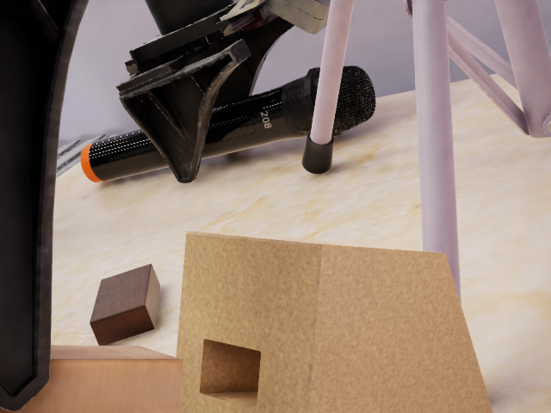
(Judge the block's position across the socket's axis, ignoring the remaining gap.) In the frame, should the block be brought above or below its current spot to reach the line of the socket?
Above

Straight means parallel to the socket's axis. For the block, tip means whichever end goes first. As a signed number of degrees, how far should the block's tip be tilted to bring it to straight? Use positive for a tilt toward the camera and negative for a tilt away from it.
-7°

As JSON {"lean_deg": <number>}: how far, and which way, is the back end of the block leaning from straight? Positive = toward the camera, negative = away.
{"lean_deg": -7}

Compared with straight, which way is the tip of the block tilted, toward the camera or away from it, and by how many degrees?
Toward the camera, 7°

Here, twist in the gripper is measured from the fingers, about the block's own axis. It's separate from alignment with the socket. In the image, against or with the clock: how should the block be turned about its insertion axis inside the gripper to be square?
against the clock
